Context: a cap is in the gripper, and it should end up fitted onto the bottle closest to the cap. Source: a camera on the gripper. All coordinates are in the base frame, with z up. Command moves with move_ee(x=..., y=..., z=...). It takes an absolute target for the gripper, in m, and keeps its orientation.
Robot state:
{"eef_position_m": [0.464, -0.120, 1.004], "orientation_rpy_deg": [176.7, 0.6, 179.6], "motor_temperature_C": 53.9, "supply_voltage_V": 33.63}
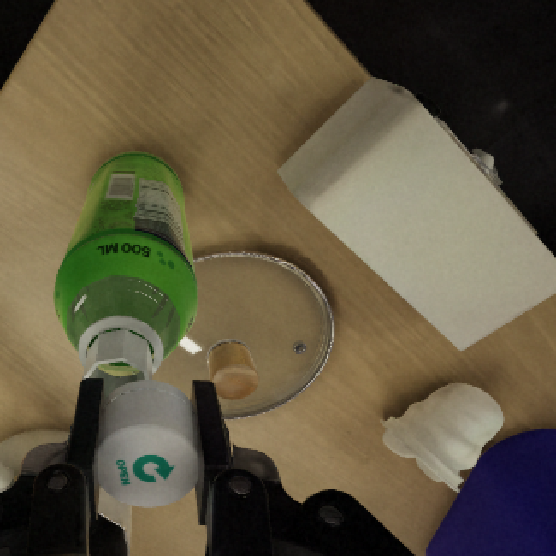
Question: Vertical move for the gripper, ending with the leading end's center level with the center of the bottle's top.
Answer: move_ee(x=0.464, y=-0.120, z=0.985)
